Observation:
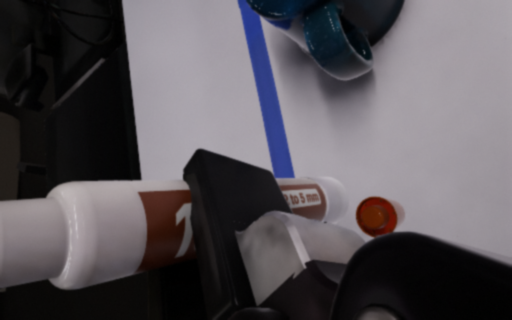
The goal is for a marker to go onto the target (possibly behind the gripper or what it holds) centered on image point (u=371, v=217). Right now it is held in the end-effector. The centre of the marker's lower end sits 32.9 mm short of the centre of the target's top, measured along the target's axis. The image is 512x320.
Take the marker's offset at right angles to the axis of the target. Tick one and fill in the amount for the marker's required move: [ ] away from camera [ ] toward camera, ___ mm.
Toward camera, 4 mm

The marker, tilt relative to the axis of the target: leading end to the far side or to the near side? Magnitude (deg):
Near side, 2°

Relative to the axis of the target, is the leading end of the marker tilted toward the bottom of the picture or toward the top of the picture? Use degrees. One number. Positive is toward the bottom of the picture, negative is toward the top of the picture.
-1

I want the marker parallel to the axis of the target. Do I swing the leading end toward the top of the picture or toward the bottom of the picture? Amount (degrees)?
Down, 1°

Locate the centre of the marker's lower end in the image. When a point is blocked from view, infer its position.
[326, 200]

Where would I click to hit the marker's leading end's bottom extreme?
[331, 224]

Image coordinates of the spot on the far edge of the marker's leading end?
[306, 203]

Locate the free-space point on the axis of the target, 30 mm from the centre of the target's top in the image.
[344, 224]

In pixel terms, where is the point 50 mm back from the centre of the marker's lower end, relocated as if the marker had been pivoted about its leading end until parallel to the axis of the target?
[239, 207]

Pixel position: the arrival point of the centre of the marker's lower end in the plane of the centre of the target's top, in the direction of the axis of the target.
[358, 197]
